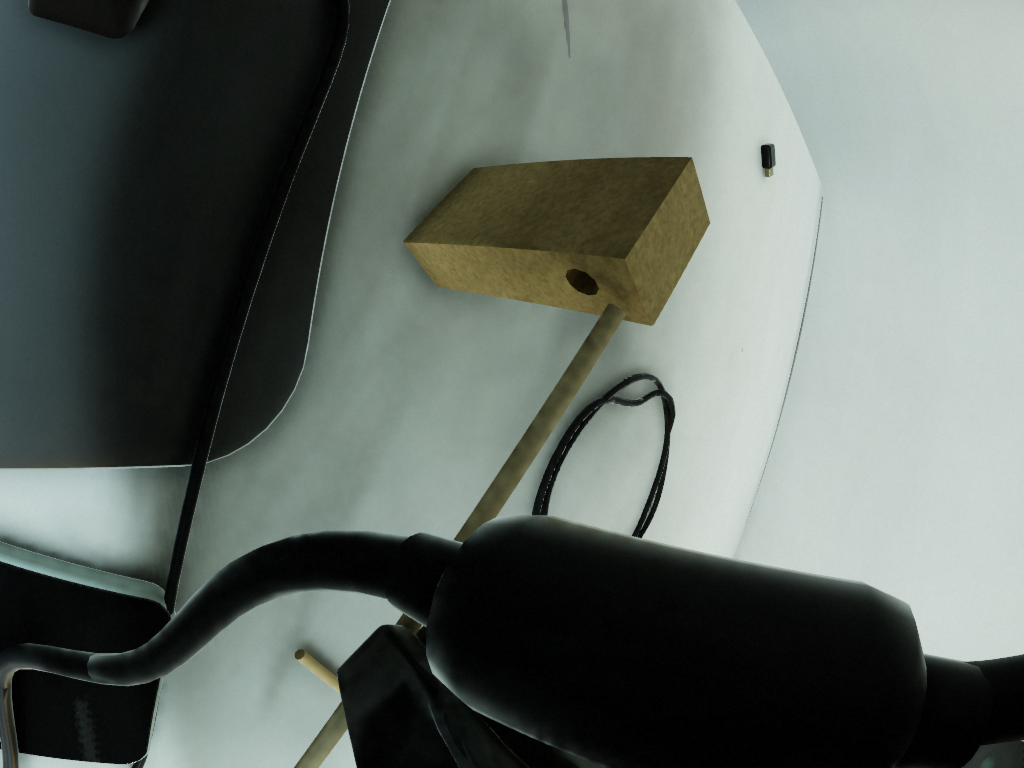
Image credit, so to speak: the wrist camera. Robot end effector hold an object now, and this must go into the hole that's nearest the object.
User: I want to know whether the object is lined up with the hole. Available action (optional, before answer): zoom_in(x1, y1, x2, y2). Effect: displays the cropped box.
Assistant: zoom_in(520, 210, 750, 440)
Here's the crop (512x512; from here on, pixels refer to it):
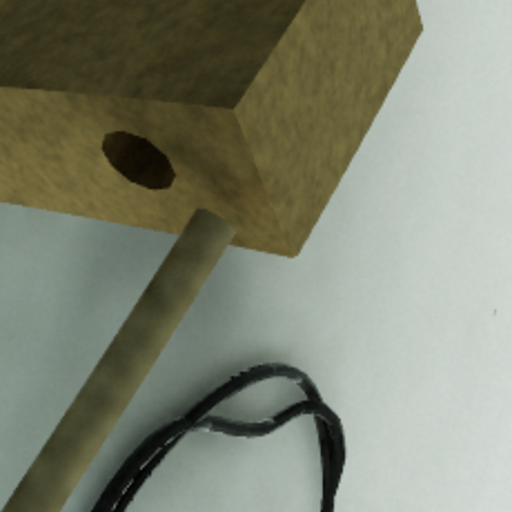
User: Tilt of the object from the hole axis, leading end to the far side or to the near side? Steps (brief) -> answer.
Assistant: If it were straight, the object would be seen about 59° from end-on
It's seen about 74° from end-on
Its back end leans 74 - 59 = 15° to the far side, so its leading end points to the near side
=> Near side
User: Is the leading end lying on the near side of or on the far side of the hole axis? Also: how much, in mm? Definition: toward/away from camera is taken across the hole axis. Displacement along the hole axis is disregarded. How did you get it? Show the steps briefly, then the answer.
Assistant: Leading end at (215, 221), hole at (137, 161)
Gap along the axis ≈ 3.6 mm
Pushed straight in, it lands at (232, 194)
Its miss has a component of 25.2 px to the near side
Scale that way ≈ 5.54 px/mm
Offset = 25.2 / 5.54 = 4.5 mm
=> 4.5 mm to the near side
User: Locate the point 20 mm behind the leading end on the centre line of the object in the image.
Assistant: (100, 403)
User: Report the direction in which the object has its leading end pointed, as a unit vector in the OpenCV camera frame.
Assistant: [0.55, -0.84, 0.04]
